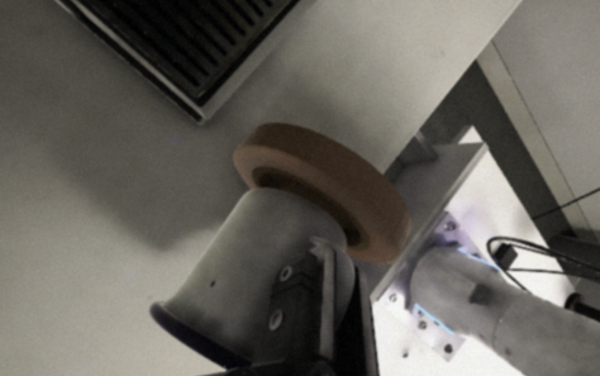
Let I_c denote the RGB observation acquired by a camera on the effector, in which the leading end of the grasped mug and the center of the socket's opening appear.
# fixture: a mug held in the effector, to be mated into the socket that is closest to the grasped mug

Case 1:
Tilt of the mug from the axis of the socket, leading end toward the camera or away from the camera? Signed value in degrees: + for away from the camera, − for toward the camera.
11

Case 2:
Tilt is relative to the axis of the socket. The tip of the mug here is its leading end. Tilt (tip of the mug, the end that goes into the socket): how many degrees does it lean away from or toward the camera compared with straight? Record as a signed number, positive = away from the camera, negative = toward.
11°

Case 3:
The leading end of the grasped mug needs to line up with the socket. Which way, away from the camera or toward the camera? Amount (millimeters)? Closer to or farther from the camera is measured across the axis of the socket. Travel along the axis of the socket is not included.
Hard to tell from this view: somewhere between 18.0 mm toward and 4.0 mm toward. A closer look or another angle would help.

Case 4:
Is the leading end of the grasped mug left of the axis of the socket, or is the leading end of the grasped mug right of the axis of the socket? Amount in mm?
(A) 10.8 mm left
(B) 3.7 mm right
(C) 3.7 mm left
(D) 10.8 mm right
C

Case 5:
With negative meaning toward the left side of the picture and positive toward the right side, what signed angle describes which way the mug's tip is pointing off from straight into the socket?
-7°

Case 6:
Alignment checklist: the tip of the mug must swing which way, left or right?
right
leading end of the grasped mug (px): x=293, y=221
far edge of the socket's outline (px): x=298, y=223
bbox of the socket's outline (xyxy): [258, 172, 361, 246]
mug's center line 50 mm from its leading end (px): x=260, y=289
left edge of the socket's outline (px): x=258, y=180
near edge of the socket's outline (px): x=319, y=193
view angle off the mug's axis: 66 deg
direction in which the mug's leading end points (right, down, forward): [0.40, -0.75, 0.53]
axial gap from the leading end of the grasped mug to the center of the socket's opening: 8.7 mm
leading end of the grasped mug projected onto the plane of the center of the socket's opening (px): x=300, y=211
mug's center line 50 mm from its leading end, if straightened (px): x=251, y=284
